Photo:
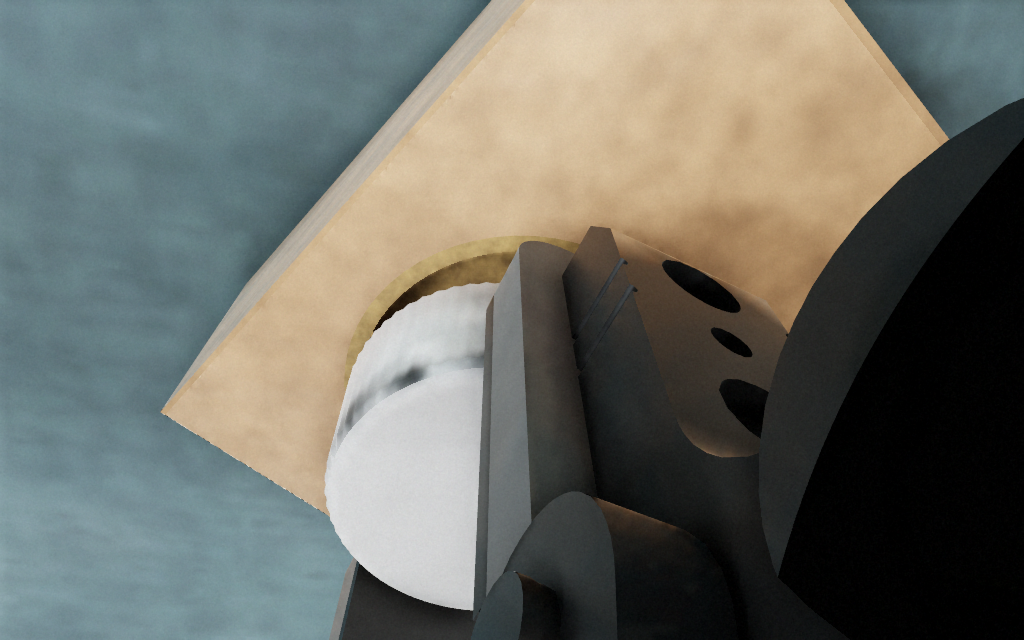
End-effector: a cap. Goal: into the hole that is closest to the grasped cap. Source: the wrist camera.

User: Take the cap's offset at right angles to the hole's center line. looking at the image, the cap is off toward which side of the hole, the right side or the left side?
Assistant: the left side
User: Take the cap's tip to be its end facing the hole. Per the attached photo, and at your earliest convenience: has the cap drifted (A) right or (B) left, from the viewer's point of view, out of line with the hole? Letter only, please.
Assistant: B
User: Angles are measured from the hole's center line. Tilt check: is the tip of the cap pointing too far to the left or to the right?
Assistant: left
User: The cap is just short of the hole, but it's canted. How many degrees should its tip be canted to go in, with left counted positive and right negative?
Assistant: -2°
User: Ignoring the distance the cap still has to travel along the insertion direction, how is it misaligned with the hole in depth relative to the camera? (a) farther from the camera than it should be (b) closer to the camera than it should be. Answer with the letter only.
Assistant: b
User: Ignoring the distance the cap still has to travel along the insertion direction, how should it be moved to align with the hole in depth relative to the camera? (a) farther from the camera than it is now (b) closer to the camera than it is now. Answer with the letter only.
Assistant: a
